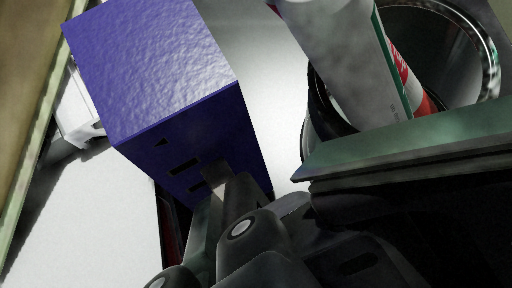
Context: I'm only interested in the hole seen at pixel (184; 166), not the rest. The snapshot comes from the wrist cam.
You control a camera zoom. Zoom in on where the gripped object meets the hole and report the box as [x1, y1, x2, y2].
[140, 90, 270, 220]
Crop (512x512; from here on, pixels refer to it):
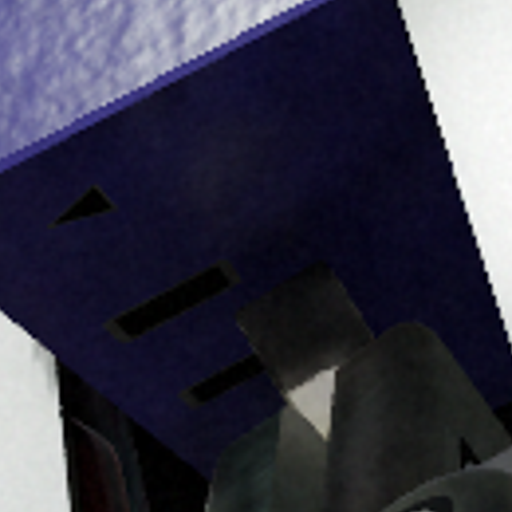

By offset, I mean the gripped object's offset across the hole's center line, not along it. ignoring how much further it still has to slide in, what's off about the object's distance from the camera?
it's too close

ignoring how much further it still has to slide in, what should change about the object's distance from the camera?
make it farther

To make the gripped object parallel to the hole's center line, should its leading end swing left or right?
Right

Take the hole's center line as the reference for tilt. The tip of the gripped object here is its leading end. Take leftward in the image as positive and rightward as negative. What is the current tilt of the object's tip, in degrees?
5°

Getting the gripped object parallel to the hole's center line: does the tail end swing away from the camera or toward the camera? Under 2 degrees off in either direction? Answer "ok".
Toward

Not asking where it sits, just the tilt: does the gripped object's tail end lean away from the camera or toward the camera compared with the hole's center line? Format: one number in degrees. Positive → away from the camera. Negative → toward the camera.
+8
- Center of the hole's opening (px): [173, 302]
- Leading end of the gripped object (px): [280, 288]
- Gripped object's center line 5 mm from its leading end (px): [316, 347]
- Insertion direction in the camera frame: [-0.46, -0.82, 0.35]
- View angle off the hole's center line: 68 degrees
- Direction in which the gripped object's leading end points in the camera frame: [-0.53, -0.82, 0.20]
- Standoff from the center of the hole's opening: 3 mm
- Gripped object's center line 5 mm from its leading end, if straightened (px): [311, 347]
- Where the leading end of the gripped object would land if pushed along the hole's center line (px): [261, 250]
